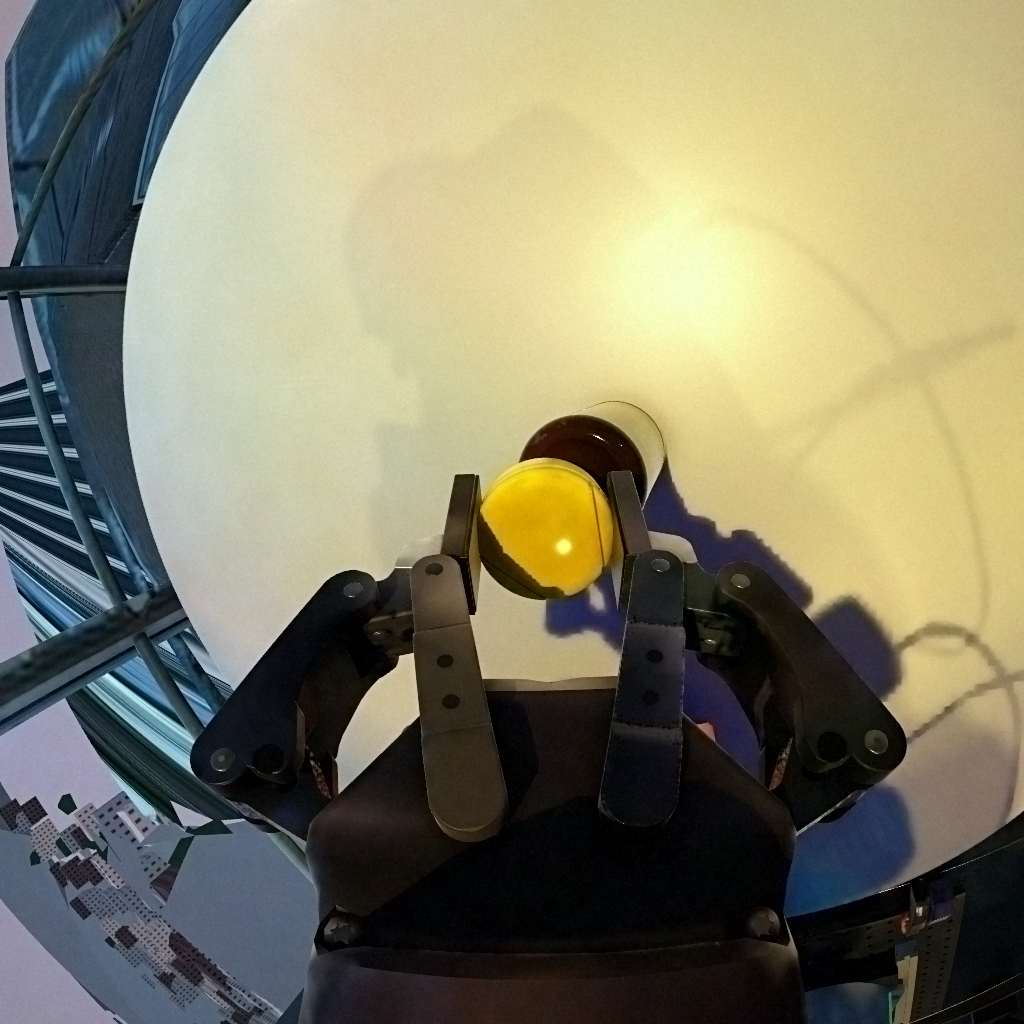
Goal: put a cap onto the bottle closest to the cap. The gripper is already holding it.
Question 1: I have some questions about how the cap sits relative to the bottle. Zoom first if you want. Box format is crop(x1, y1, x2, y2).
crop(460, 370, 680, 590)
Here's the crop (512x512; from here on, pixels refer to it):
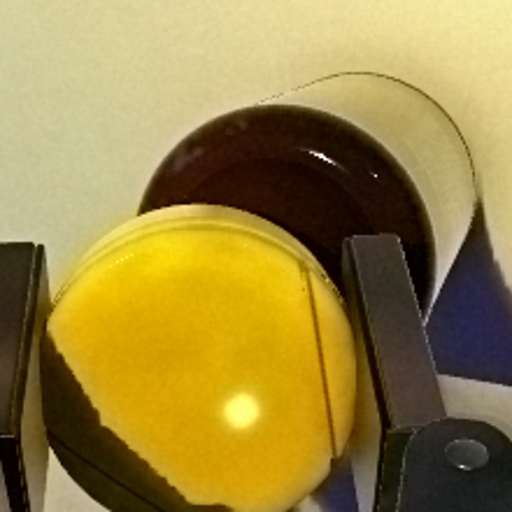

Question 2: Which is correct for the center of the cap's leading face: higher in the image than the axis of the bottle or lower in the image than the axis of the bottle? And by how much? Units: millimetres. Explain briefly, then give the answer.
Leading end at (198, 351), bottle at (236, 301)
Gap along the axis ≈ 10.5 mm
Pushed straight on, it lands at (221, 330)
Its miss has a component of 30.8 px down in the image
Scale that way ≈ 6.94 px/mm
Offset = 30.8 / 6.94 = 4.4 mm
So: 4.4 mm lower

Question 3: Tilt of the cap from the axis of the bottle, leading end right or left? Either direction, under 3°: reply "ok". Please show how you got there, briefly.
Leading end at (198, 351)
10 mm back along its center line: (198, 375)
If it were straight, that would be at (174, 374)
The difference has a component of 23.2 px right
At about 7.72 px/mm, that's 23.2 / 7.72 = 3.0 mm
Its rear end leans asin(3.0 / 10) = 17° that way, so its leading end points left
So: Left

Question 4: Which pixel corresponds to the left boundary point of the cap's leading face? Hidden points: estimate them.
(49, 348)

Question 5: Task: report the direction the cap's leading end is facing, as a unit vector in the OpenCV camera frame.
[0.06, -0.28, 0.96]

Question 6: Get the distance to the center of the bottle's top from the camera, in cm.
16.8 cm

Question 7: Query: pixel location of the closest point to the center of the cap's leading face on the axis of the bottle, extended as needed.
(214, 320)

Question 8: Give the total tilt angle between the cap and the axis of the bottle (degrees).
17
